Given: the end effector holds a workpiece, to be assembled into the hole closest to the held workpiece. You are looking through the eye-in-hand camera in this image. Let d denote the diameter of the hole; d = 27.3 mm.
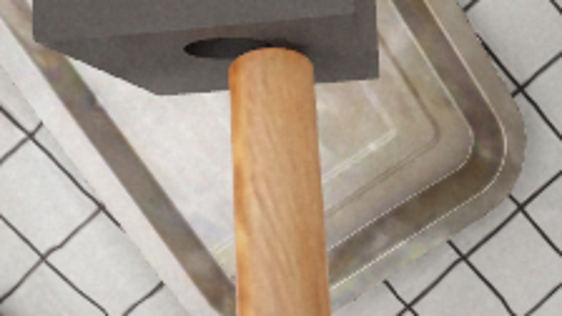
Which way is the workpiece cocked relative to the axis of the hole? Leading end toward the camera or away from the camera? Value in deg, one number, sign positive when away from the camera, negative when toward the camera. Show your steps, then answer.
If it were straight, the workpiece would be seen about 78° from end-on
It's seen about 60° from end-on
Its tail end leans 78 - 60 = 18° toward the camera, so its leading end points away from the camera
Answer: +18

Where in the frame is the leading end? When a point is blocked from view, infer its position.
[271, 68]

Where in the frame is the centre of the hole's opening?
[228, 48]

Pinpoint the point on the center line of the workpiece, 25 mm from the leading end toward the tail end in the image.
[275, 142]

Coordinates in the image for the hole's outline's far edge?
[230, 59]

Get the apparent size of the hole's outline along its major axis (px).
89

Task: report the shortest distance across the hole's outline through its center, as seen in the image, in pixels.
22

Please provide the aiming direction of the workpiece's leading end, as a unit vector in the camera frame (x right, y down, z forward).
[-0.07, -0.93, 0.35]

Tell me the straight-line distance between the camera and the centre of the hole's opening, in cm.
22.7 cm

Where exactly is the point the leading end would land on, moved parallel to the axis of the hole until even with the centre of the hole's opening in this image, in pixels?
[270, 47]
